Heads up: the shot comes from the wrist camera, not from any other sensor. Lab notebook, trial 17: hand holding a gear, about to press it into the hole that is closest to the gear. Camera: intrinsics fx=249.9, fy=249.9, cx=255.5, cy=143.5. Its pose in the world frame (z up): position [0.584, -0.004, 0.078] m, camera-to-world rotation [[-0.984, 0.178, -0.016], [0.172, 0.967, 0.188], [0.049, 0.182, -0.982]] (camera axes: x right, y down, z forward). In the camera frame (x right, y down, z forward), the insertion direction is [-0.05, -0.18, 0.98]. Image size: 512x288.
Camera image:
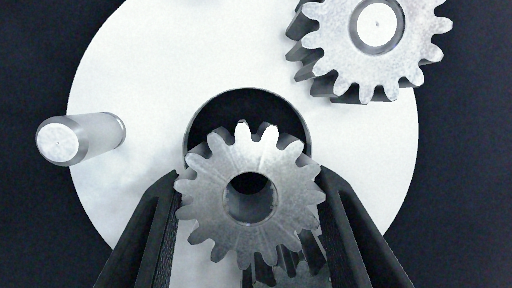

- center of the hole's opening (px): (247, 153)

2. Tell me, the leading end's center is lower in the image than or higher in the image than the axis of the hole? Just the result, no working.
lower
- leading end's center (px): (248, 175)

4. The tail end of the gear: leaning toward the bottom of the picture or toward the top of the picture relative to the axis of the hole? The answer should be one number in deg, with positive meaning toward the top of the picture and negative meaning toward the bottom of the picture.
4

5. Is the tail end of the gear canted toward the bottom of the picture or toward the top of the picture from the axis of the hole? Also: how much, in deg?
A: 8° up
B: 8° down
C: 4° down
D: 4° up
D
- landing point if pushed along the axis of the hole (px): (248, 172)
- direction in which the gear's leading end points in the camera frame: [-0.04, -0.12, 0.99]
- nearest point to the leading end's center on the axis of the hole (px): (248, 156)

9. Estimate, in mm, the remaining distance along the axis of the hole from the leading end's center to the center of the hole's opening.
Hard to tell when looking along the axis: about 0 to 8 mm. A side view would help.
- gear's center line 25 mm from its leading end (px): (250, 197)

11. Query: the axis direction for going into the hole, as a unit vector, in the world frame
[0.00, 0.00, -1.00]
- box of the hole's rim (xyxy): [183, 87, 311, 212]

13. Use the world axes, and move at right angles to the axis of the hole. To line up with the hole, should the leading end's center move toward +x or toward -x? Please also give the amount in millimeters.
-x, 1.1 mm

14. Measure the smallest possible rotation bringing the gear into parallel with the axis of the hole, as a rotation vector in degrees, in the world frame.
[-4, 0, 0]

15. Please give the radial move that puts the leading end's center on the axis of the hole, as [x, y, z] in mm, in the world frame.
[-1.1, -7.4, 0.0]
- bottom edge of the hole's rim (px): (248, 213)
